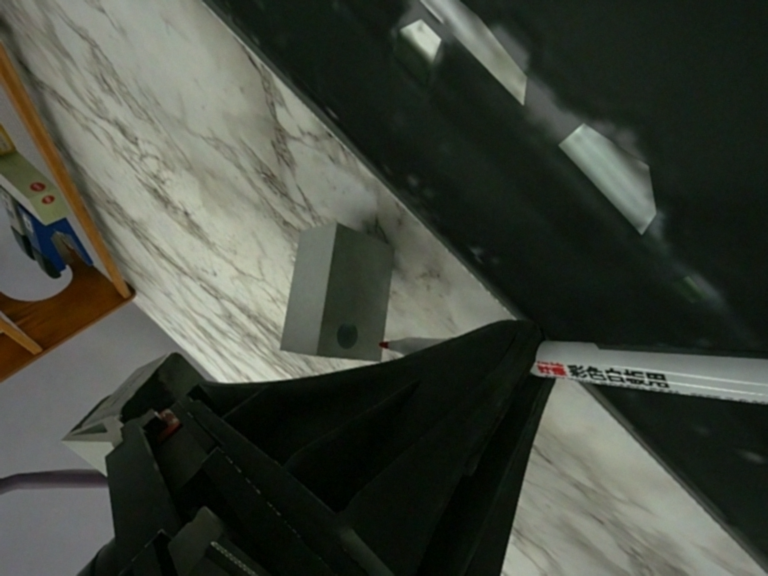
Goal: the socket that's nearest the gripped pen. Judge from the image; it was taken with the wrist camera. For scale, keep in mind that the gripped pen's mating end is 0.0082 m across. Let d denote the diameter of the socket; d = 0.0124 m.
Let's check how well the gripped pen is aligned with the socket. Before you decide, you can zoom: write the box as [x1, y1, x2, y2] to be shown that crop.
[310, 280, 440, 410]
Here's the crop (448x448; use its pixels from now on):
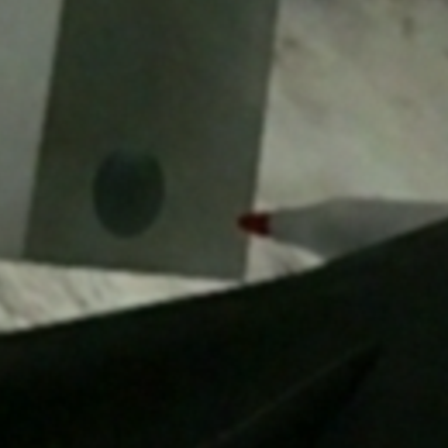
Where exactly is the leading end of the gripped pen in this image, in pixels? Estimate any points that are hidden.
[239, 222]
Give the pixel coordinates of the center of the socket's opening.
[129, 191]
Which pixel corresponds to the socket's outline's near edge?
[93, 187]
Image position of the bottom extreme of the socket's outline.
[124, 238]
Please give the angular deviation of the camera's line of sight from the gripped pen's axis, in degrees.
46°
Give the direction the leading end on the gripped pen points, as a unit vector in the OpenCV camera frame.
[-0.72, 0.05, 0.69]
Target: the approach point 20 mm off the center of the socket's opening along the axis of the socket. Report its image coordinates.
[235, 201]
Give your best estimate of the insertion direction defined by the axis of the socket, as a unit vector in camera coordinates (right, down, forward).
[-0.72, 0.03, 0.69]
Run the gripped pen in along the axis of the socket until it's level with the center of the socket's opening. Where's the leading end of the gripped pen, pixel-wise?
[161, 213]
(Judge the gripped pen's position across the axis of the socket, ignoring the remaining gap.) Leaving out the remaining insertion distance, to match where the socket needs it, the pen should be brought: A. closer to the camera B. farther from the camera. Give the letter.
A
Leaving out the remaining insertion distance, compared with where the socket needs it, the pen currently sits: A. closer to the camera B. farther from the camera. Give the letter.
B
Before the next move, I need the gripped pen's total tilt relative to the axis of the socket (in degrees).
1°
